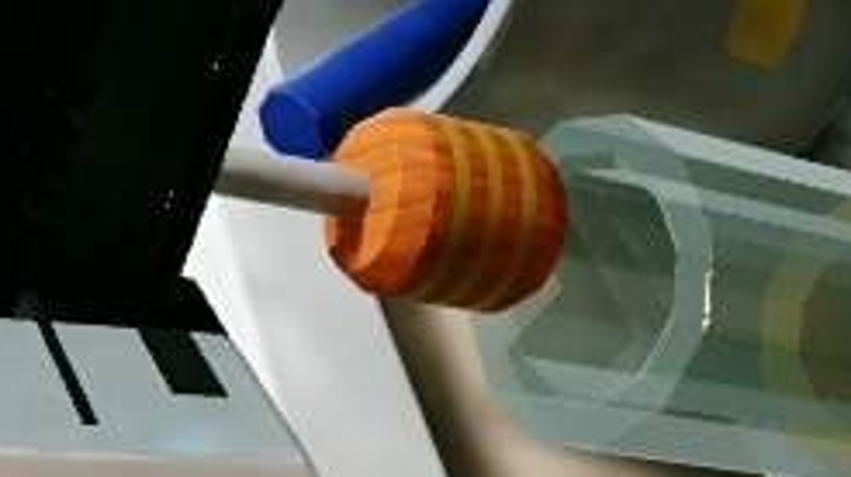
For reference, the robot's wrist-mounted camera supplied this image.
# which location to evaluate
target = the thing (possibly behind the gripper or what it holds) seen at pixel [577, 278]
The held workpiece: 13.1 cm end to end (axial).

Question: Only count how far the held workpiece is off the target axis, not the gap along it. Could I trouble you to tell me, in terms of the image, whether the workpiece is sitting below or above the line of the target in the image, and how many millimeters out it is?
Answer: Above, 6 mm

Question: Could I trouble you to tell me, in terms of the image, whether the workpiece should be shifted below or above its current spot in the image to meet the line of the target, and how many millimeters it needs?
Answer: Below, 6 mm

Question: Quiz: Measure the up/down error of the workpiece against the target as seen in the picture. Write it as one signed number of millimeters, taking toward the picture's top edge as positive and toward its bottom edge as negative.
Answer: +6 mm

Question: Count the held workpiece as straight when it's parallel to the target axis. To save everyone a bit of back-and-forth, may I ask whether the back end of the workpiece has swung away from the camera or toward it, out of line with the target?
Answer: Away

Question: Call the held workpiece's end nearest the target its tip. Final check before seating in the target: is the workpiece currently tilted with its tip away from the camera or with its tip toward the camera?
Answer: It is tilted with its tip 5° toward the camera.

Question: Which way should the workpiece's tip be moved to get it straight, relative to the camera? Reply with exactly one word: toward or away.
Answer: away

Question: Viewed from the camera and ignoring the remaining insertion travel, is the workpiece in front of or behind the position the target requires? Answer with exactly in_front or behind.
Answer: behind

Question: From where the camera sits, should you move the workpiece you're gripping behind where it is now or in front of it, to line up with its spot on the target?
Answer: In front
